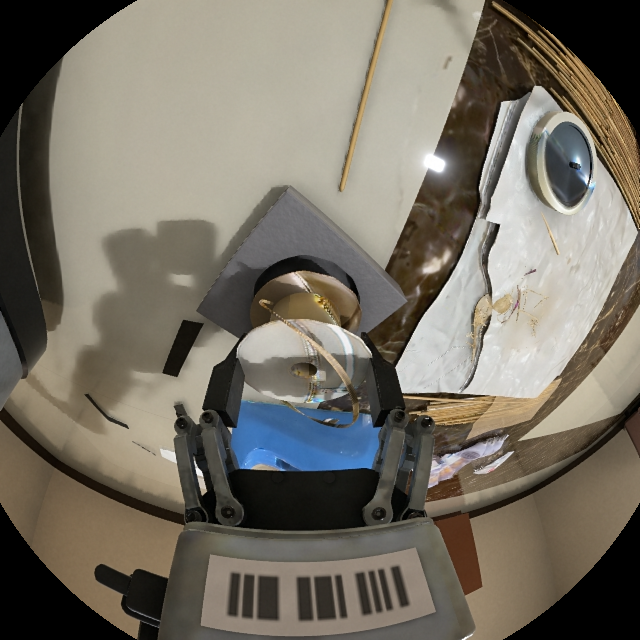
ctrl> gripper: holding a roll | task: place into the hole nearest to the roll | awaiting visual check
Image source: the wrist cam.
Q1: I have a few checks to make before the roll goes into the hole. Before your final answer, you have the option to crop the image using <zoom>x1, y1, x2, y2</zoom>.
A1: <zoom>170, 180, 420, 430</zoom>
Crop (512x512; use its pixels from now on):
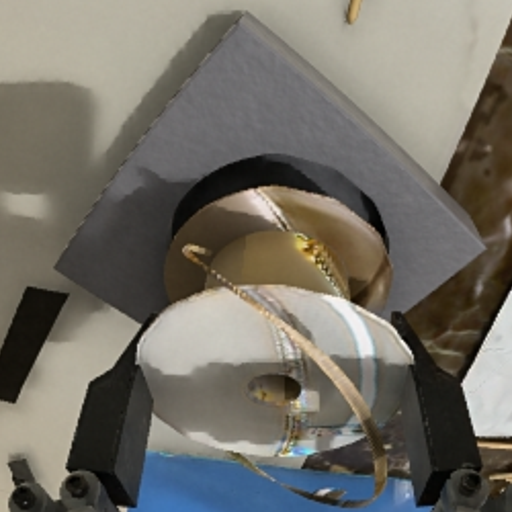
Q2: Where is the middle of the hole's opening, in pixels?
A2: (277, 258)
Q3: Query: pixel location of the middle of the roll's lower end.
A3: (278, 284)
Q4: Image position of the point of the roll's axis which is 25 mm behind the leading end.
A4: (277, 341)
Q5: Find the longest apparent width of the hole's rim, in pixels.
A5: 224
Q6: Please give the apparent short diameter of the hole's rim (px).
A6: 185
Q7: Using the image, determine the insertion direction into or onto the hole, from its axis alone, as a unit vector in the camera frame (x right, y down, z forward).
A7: [-0.02, -0.61, 0.79]
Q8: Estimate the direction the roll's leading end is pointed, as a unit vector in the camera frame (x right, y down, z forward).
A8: [-0.02, -0.68, 0.74]
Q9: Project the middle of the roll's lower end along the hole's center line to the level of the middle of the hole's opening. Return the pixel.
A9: (279, 259)
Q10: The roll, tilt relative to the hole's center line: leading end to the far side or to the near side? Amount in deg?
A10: 5° to the near side
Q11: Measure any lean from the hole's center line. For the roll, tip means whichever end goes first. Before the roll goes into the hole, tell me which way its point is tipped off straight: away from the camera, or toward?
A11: Toward
